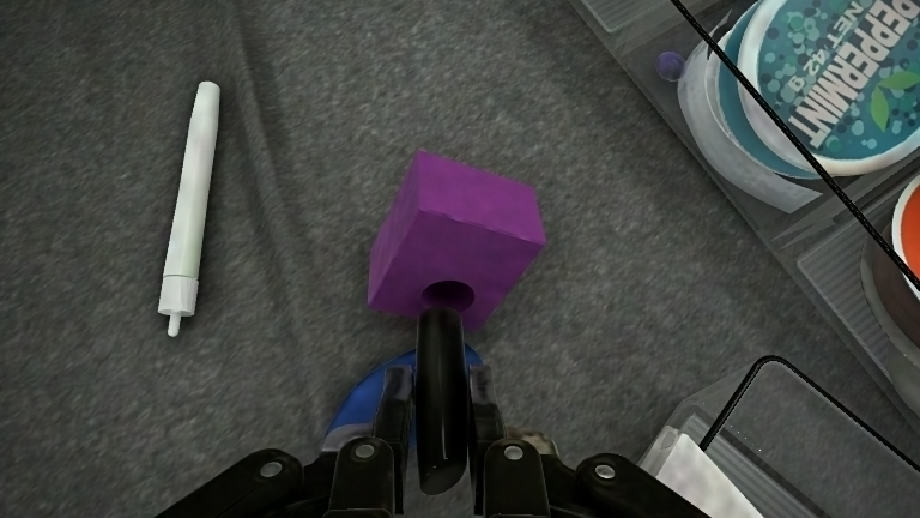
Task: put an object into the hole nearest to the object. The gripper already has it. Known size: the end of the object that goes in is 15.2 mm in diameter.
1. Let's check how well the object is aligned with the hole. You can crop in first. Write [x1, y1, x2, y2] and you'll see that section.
[260, 190, 570, 500]
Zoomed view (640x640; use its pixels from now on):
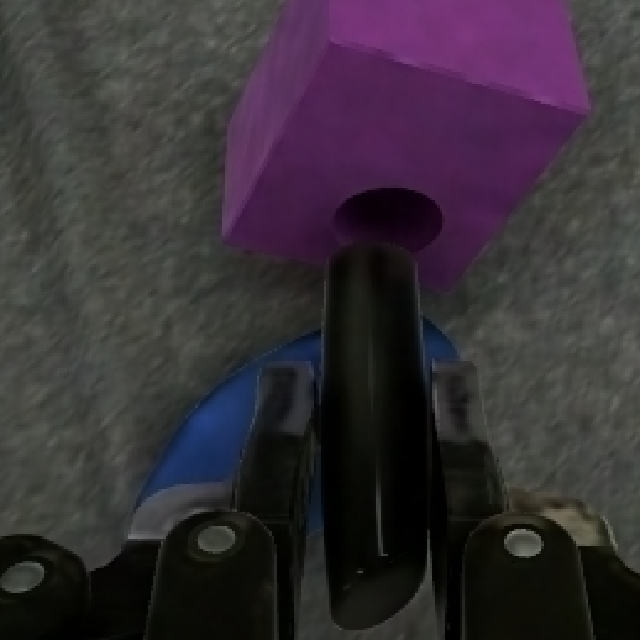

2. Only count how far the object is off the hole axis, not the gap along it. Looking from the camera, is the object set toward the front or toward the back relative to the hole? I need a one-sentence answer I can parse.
It is set toward the back.

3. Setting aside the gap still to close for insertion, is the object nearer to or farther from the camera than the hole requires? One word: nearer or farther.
farther

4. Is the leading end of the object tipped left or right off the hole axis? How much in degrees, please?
Right, 2 degrees

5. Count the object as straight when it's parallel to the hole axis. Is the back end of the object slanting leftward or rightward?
It slants leftward.

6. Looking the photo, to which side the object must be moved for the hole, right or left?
Right

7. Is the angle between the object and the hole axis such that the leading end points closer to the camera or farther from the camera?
Closer

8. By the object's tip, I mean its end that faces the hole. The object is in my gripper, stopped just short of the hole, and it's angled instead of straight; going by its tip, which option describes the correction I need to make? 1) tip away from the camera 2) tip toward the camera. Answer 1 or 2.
1
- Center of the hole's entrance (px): (387, 224)
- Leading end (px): (371, 264)
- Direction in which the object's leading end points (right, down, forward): [-0.03, -0.80, 0.60]
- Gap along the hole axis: 6.1 mm
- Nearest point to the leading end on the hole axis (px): (389, 254)
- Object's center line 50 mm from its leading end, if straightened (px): (387, 578)
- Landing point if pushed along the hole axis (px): (369, 233)
